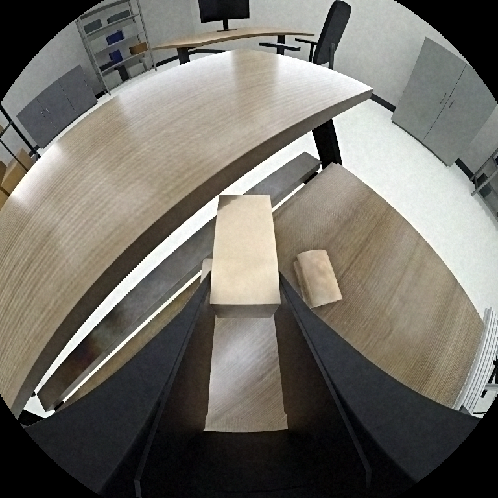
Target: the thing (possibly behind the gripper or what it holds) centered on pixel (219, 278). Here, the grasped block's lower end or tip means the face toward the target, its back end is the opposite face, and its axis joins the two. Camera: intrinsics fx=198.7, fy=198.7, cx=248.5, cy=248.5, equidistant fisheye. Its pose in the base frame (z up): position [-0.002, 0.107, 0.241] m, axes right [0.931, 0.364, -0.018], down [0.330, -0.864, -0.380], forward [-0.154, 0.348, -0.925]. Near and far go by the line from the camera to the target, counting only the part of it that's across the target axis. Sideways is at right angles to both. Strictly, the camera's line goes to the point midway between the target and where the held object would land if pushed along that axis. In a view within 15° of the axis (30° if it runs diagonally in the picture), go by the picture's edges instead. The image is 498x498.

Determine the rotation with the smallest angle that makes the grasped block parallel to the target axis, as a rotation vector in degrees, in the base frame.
[9, 0, 0]
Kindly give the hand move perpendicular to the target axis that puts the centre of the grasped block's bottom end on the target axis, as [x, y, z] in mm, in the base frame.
[-16.0, -8.3, 0.0]
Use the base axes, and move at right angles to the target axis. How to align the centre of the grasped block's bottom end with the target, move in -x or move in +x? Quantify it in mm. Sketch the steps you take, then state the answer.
Move right ≈ -17.3 mm, along [0.72, 0.69, 0.00]
Move away from the camera ≈ 5.1 mm, along [-0.69, 0.72, 0.00]
x: -17.3 × 0.72 + 5.1 × -0.69 = -16.0 mm
Answer: 16.0 mm -x
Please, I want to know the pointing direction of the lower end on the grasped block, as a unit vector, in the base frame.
[0.00, -0.16, -0.99]
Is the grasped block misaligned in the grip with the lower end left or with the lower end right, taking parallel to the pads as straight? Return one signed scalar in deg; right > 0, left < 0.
0
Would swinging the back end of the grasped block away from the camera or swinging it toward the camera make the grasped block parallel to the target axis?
toward
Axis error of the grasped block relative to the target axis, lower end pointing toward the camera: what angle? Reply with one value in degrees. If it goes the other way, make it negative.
7
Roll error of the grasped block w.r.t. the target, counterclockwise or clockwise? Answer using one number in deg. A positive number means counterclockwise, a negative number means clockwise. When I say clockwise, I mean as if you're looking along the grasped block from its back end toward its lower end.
3
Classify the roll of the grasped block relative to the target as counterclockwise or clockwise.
counterclockwise
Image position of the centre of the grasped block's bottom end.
(243, 266)
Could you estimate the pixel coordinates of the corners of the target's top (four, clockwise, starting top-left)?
(202, 257), (241, 258), (238, 301), (198, 298)
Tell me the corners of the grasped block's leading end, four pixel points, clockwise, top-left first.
(222, 225), (264, 225), (271, 317), (217, 318)
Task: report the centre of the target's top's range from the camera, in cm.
14.1 cm
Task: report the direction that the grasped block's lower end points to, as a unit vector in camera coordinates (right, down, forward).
[-0.04, 0.52, 0.86]
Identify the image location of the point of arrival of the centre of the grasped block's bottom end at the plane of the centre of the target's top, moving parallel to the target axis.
(245, 276)
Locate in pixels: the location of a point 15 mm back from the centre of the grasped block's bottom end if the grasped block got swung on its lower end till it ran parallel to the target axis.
(242, 258)
